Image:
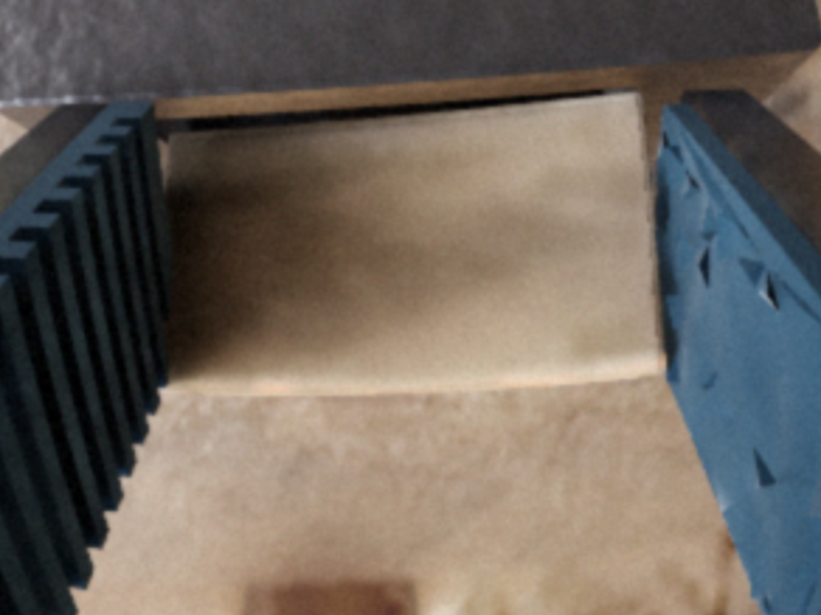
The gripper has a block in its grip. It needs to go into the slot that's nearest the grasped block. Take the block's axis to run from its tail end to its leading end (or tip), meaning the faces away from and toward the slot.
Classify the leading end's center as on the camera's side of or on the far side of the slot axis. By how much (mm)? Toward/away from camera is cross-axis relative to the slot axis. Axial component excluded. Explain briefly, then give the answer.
Leading end at (408, 133), slot at (390, 130)
Gap along the axis ≈ 1.1 mm
Pushed straight in, it lands at (407, 122)
Its miss has a component of 7.4 px towards the camera
Scale that way ≈ 2.7 px/mm
Offset = 7.4 / 2.7 = 2.7 mm
So: 2.7 mm to the camera's side

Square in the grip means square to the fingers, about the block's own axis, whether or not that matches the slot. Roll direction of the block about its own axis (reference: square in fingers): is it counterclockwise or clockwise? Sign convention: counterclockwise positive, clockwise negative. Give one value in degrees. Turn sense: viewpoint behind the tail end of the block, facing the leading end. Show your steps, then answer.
Across its leading end, its midline runs from (197, 150) to (637, 110)
Square in the fingers, that would run from (185, 140) to (632, 122)
So it's rolled about 10° counterclockwise
So: 10

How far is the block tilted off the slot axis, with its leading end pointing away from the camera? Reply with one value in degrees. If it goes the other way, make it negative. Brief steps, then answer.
If it were straight, the block would be seen about 75° from end-on
It's seen about 74° from end-on
Its tail end leans 75 - 74 = 1° towards the camera, so its leading end points away from the camera
So: 1

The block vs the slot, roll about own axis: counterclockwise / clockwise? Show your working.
Across its leading end, its midline runs from (197, 150) to (637, 110)
Matched to the slot, that would run from (188, 143) to (634, 119)
So it's rolled about 7° counterclockwise
So: Counterclockwise

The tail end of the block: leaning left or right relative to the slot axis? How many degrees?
1 degree left

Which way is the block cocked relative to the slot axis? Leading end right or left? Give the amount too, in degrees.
1 degree right

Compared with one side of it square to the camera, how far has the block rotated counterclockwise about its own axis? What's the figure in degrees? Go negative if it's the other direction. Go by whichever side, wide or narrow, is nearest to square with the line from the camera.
10

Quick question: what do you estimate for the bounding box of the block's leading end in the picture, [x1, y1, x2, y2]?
[166, 86, 642, 167]

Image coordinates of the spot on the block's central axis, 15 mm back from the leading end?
(414, 290)

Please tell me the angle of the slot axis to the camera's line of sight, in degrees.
75

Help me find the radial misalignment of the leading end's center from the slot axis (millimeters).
3.2
